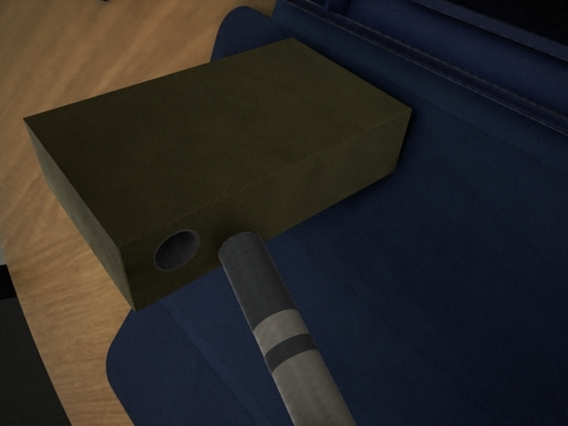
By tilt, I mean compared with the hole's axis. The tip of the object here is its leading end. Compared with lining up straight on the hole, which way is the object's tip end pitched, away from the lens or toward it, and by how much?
Toward the lens, 2°

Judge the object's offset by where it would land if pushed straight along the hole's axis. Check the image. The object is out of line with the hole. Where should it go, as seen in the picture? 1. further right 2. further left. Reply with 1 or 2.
2

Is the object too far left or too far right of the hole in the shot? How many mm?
Right, 9.8 mm

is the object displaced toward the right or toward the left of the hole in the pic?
toward the right

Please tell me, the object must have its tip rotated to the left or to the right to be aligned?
To the left.

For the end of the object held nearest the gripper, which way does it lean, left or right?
left

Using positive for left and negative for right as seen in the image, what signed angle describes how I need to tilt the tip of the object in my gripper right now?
15°
